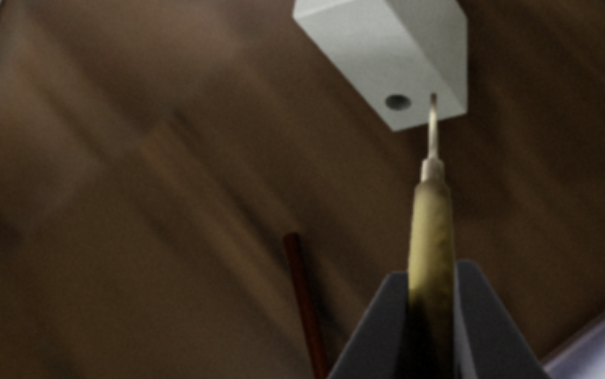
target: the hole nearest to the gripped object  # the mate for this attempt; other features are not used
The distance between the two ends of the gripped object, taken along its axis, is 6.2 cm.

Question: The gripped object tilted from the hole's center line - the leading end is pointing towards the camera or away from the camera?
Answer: towards

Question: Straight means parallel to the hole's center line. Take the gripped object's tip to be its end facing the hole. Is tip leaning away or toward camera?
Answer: toward

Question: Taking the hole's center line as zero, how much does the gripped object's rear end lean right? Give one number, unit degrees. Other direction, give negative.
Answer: 1

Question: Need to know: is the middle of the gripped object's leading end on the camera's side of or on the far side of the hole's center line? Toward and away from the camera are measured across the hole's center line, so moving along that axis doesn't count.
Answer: camera's side

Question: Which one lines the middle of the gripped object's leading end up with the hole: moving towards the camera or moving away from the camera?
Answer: away
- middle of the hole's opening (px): [398, 102]
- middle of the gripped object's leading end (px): [433, 92]
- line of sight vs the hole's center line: 53°
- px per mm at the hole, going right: 4.8
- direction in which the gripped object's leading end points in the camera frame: [0.02, -0.81, 0.59]
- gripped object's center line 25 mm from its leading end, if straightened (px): [430, 201]
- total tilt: 2°
